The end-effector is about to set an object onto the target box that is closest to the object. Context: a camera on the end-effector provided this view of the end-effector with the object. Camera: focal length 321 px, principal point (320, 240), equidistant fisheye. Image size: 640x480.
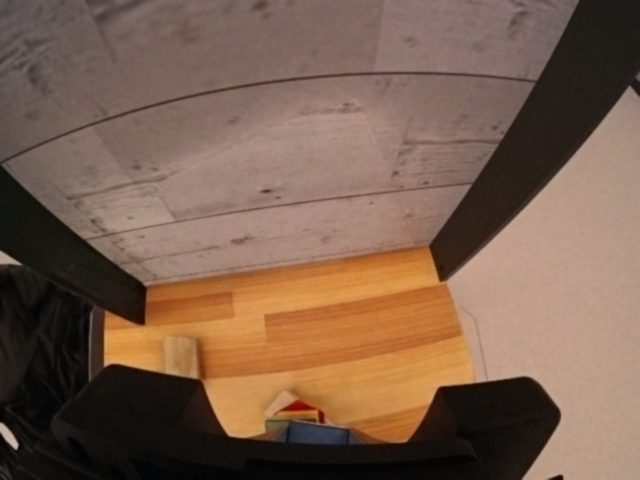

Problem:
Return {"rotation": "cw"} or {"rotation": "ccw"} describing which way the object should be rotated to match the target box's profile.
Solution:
{"rotation": "ccw"}
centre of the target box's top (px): (291, 443)
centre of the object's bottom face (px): (315, 449)
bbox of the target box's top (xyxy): [264, 418, 319, 466]
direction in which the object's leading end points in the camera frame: [-0.01, 0.52, 0.86]
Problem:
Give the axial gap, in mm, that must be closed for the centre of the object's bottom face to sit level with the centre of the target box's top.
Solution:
Unclear when looking along the axis: roughly 0 to 14 mm. A look from the side would help.
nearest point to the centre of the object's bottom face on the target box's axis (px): (290, 445)
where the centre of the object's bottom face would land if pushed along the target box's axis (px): (315, 447)
